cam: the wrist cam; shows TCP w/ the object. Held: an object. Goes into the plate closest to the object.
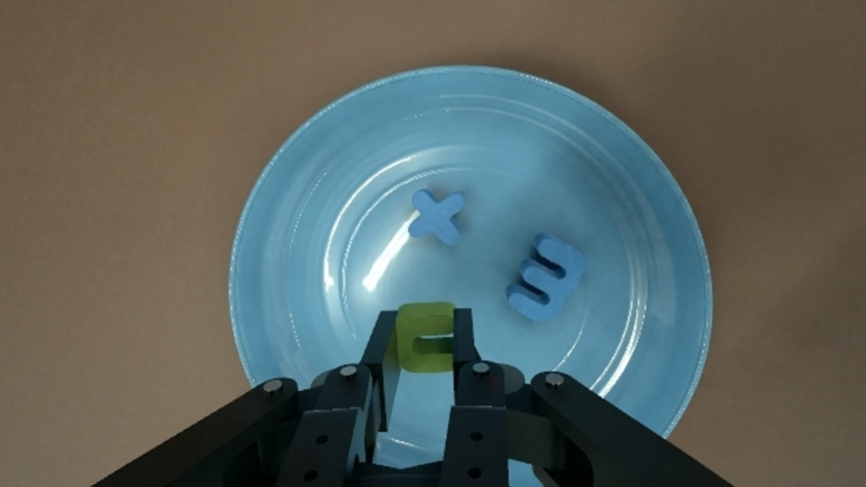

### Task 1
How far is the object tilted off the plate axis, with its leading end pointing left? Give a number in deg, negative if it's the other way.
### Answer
3
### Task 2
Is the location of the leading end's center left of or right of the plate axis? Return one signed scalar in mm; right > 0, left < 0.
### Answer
-9.7
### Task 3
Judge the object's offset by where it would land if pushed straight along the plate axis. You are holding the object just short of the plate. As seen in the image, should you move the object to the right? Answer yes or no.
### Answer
Yes
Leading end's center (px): [428, 329]
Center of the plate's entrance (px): [457, 314]
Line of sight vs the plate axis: 25 degrees
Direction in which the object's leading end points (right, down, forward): [0.04, -0.16, 0.99]
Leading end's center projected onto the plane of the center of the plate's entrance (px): [433, 312]
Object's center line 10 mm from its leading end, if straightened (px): [424, 342]
